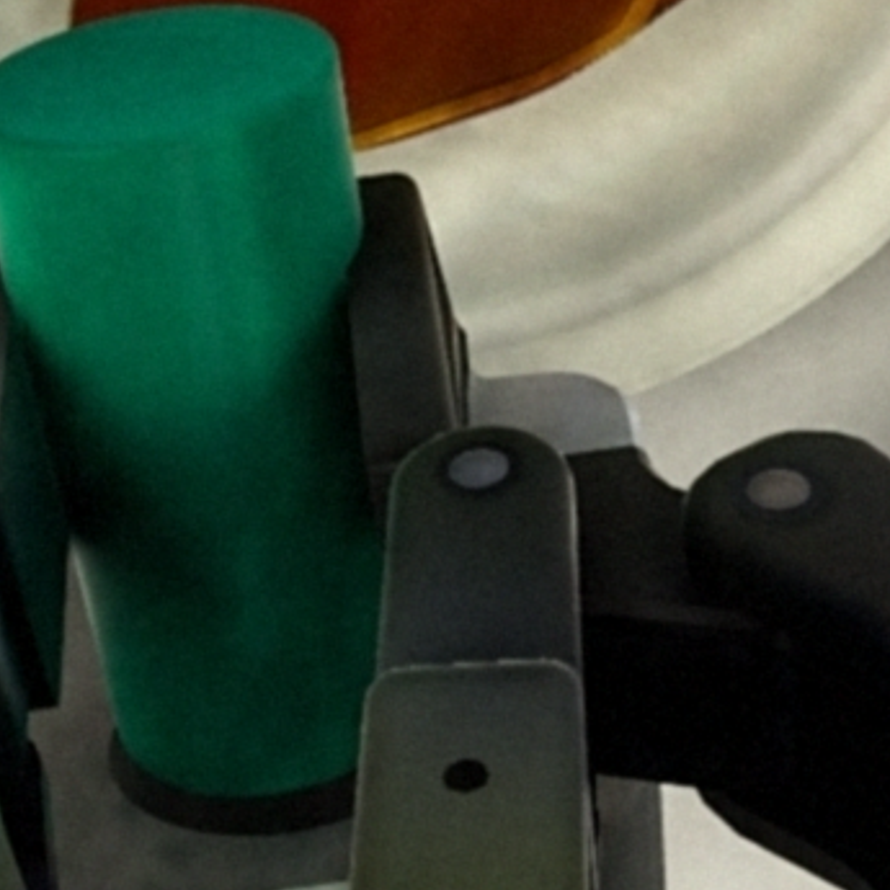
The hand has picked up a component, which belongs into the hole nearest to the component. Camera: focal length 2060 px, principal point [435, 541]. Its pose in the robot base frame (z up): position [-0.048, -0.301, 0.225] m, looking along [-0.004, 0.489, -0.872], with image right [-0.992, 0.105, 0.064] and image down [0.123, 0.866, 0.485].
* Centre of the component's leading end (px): [273, 695]
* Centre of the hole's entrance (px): [281, 728]
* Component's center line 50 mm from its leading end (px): [172, 187]
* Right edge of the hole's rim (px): [451, 700]
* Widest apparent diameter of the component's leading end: 313 px
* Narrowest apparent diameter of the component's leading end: 188 px
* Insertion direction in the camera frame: [0.09, 0.87, 0.49]
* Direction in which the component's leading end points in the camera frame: [0.11, 0.82, 0.55]
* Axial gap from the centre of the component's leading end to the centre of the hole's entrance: 3.5 mm
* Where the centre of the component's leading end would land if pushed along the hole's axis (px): [278, 727]
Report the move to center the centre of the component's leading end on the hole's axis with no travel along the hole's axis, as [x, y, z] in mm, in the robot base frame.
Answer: [-0.3, 0.0, 0.3]
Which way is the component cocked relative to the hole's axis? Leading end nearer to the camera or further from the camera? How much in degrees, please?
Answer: Further, 4°
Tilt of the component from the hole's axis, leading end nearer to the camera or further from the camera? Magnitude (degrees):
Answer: Further, 4°
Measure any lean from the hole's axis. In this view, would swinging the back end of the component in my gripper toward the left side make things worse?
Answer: Yes
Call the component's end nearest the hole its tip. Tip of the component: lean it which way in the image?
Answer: Left
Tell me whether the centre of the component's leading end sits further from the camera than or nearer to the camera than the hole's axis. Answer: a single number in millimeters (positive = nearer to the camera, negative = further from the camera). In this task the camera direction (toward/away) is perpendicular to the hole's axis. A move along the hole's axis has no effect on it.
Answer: -0.3
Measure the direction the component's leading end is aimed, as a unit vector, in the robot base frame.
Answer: [-0.01, 1.00, -0.08]
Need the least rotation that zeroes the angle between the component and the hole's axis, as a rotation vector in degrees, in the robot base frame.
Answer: [4, 0, -1]
